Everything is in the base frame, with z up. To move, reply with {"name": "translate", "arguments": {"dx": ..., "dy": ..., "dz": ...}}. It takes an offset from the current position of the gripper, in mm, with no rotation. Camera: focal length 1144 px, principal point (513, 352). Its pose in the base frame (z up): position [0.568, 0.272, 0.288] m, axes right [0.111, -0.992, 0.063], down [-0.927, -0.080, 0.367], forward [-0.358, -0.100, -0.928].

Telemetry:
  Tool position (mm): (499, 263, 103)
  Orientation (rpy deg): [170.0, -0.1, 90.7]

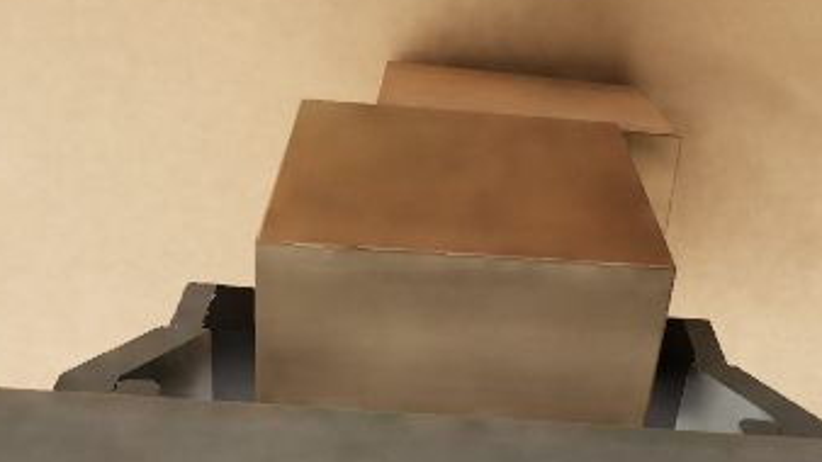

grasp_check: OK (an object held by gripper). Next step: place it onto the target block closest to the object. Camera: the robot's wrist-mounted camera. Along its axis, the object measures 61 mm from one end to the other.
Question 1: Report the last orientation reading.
[170.0, -0.1, 90.7]

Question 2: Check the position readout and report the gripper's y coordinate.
263

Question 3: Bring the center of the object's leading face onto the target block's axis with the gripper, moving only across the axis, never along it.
{"name": "translate", "arguments": {"dx": -3, "dy": -13, "dz": 0}}
